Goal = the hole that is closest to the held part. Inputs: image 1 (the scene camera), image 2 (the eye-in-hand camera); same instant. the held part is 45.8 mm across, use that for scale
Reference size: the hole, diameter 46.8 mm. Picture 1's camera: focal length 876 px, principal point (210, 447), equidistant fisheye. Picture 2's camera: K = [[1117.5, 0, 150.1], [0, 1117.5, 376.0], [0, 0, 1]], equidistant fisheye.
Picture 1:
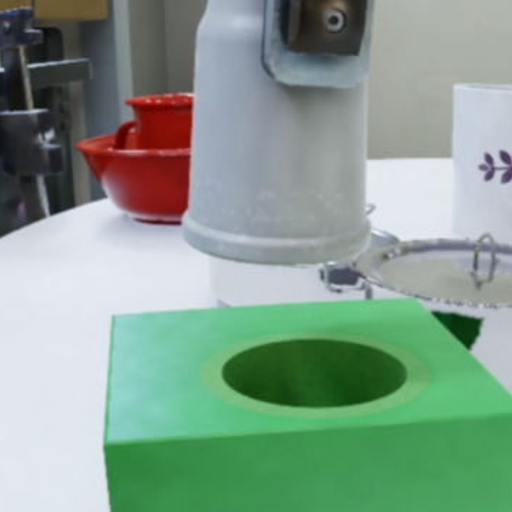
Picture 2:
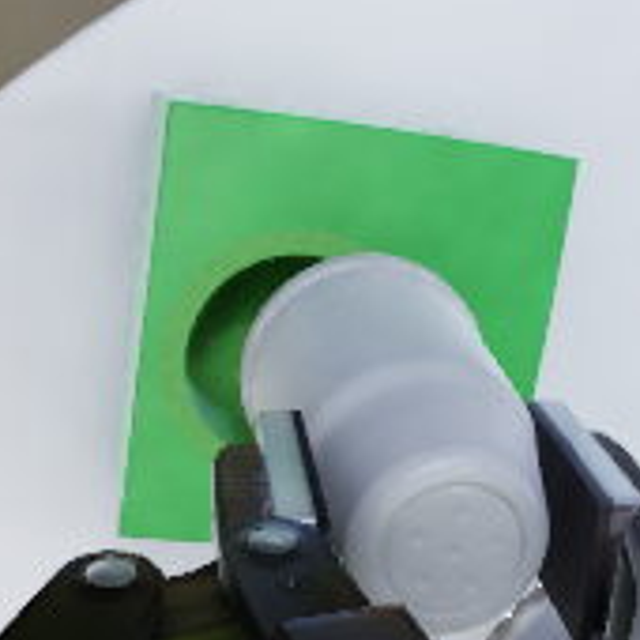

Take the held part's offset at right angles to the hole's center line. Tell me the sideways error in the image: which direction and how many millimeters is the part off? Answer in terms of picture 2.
Right, 6.3 mm

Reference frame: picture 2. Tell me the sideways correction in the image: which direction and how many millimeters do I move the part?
Left, 6.3 mm

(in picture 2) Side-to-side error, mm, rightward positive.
6.3 mm

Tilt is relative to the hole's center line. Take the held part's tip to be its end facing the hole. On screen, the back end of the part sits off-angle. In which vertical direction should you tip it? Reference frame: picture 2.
Up

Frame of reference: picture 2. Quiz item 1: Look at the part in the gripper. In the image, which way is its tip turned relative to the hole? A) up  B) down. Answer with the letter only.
A

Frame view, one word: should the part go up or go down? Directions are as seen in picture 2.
down

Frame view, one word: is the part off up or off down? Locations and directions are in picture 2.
up

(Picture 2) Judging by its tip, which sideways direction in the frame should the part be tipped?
Left
